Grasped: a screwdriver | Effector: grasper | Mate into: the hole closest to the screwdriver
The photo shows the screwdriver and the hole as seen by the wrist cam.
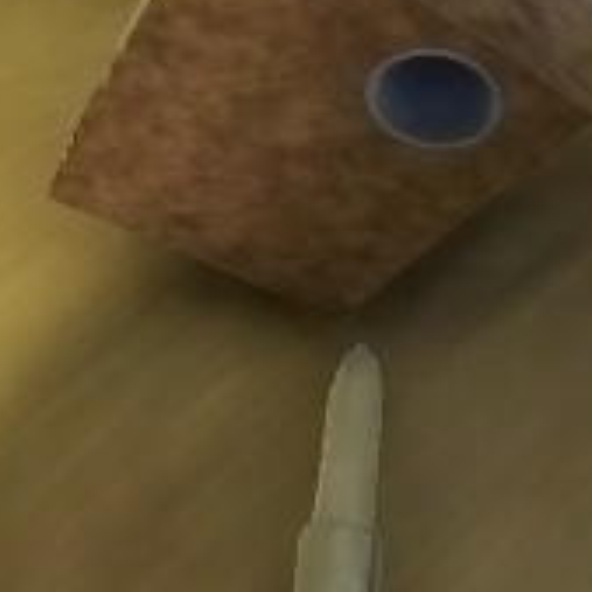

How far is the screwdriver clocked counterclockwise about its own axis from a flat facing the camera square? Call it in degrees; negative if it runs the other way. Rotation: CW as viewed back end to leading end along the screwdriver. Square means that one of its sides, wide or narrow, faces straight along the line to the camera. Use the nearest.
-14
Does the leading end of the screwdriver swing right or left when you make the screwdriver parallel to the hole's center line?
right
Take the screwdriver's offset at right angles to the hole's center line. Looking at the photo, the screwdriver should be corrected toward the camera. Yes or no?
Yes
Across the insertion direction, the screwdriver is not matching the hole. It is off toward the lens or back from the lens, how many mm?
Back from the lens, 9.8 mm.
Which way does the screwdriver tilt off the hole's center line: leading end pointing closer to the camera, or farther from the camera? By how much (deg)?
0°
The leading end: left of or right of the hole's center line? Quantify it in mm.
left, 3.3 mm
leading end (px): (360, 346)
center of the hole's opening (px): (434, 100)
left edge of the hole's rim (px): (374, 90)
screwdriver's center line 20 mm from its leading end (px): (343, 520)
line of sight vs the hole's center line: 40°
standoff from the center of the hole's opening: 29.6 mm
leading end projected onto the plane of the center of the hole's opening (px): (395, 155)
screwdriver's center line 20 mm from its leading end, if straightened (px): (328, 517)
